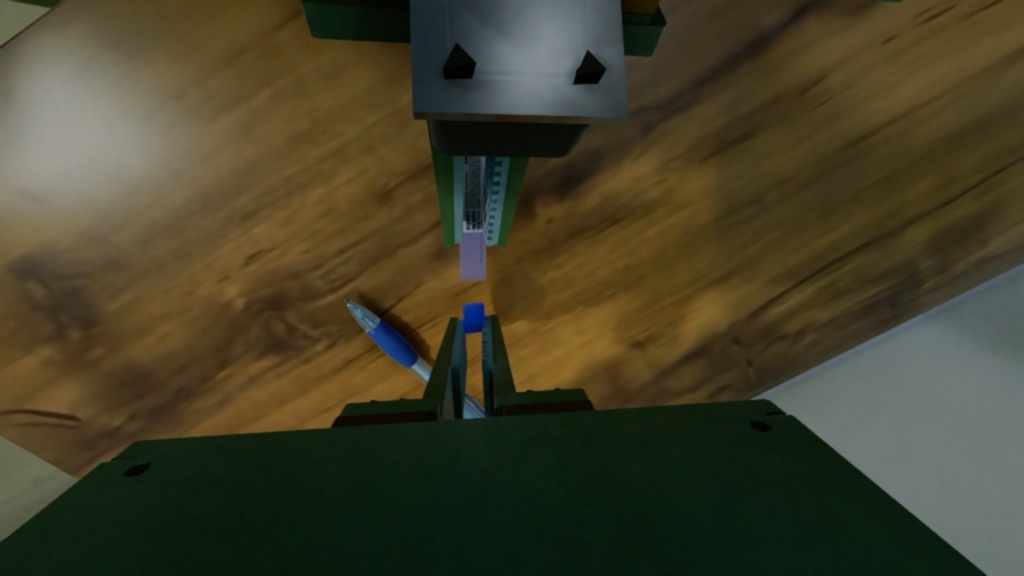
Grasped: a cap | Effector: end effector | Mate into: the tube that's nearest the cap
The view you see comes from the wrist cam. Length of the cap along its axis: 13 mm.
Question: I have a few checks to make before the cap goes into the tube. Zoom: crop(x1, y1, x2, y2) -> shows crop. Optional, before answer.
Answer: crop(430, 260, 530, 360)
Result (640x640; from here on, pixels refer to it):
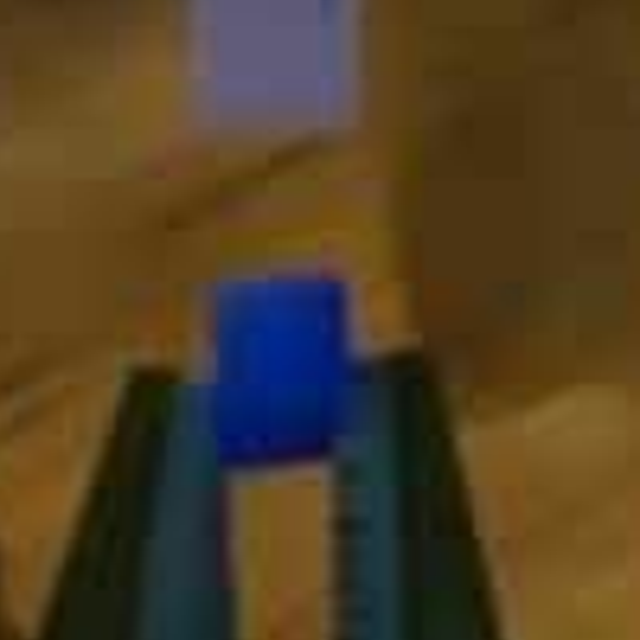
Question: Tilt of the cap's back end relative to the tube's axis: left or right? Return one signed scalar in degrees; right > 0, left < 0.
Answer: 3
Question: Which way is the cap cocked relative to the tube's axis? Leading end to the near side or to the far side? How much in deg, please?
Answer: Far side, 9°
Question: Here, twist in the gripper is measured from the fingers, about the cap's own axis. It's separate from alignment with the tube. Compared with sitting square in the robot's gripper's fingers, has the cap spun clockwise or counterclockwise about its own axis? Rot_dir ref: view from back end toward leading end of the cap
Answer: Clockwise
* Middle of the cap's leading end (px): (276, 284)
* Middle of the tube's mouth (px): (273, 120)
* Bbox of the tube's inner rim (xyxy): [201, 106, 347, 134]
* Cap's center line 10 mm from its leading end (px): (284, 418)
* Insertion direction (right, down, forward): [0.04, -0.90, -0.44]
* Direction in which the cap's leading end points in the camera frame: [-0.02, -0.95, -0.31]
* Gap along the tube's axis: 12.5 mm
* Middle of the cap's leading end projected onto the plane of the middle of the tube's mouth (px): (275, 121)
